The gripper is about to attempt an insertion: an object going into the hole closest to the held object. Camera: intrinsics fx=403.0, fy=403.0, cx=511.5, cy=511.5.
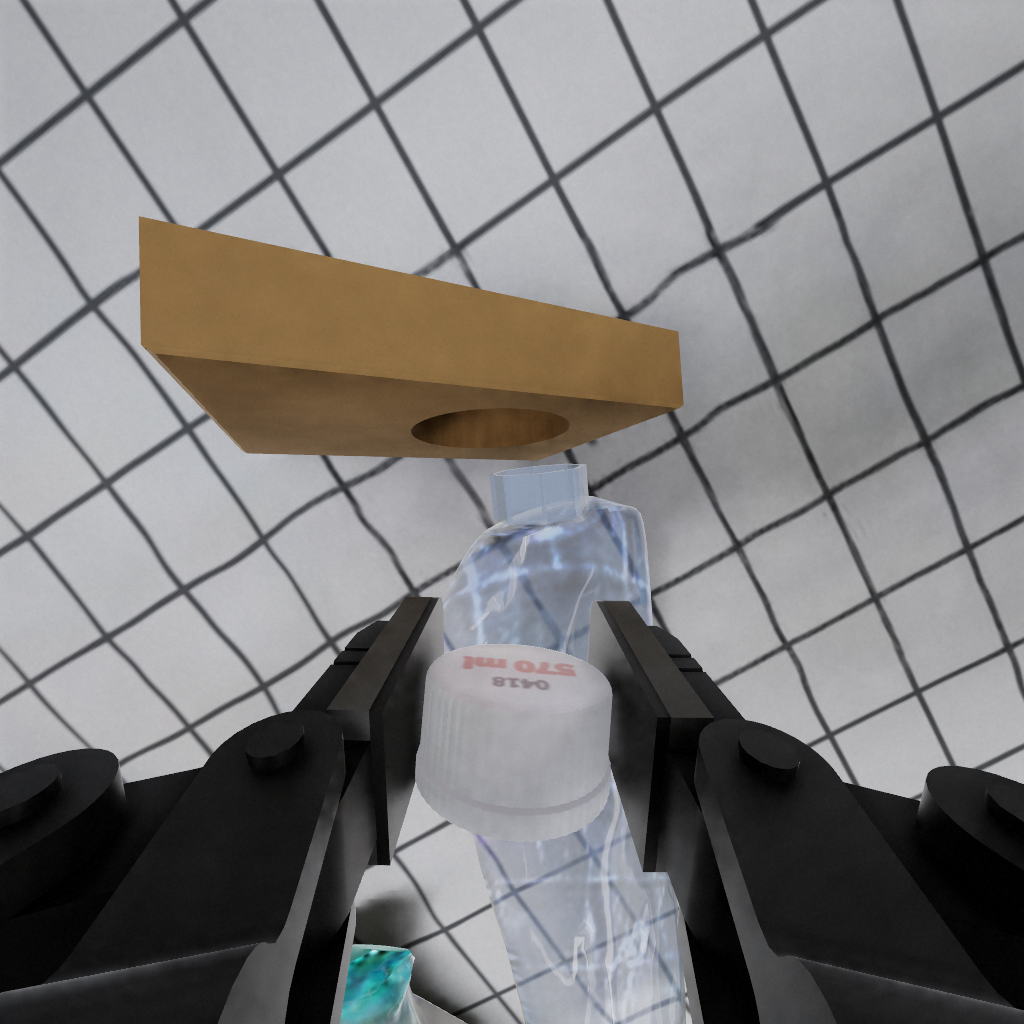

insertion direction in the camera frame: [-0.05, -1.00, 0.04]
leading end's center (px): (519, 669)
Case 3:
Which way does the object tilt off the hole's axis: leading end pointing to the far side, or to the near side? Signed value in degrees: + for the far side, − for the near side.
-1
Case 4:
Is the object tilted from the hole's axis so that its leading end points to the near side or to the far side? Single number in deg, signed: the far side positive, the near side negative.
-1
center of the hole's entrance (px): (491, 431)
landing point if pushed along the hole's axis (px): (505, 414)
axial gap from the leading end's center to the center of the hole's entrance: 44 mm
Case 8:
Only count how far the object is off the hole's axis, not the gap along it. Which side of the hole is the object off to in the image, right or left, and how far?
Right, 3 mm
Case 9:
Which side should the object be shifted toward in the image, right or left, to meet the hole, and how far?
Left, 3 mm
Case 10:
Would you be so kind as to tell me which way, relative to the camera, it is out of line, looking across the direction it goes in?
Toward the camera
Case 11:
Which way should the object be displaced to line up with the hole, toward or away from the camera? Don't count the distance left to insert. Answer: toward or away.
away
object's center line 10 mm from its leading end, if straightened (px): (522, 729)
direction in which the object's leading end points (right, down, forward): [0.08, -1.00, 0.03]
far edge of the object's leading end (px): (516, 642)
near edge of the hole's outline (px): (488, 408)
